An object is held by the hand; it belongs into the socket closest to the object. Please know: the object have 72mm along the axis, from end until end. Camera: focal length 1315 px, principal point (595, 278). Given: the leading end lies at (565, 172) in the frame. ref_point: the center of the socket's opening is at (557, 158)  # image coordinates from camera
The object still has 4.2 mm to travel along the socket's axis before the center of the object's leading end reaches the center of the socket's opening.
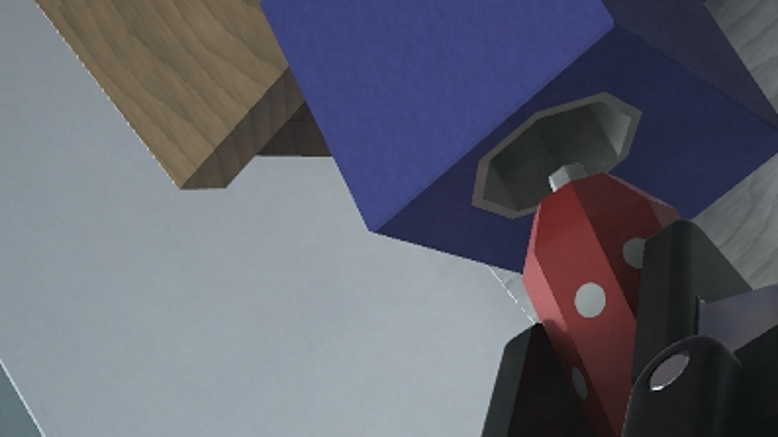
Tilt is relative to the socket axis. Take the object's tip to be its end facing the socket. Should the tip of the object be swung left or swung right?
It should be swung left.
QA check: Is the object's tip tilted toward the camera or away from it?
The tip is tilted 5° toward the camera.
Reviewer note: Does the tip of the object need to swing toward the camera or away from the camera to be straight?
The tip needs to swing 5° away from the camera.
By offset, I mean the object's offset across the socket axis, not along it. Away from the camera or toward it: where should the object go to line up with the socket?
Away from it
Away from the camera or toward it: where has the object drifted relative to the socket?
Toward it
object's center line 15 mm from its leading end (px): (607, 263)
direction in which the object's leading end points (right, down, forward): [-0.40, -0.86, 0.31]
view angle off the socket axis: 61 degrees
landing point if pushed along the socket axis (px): (552, 150)
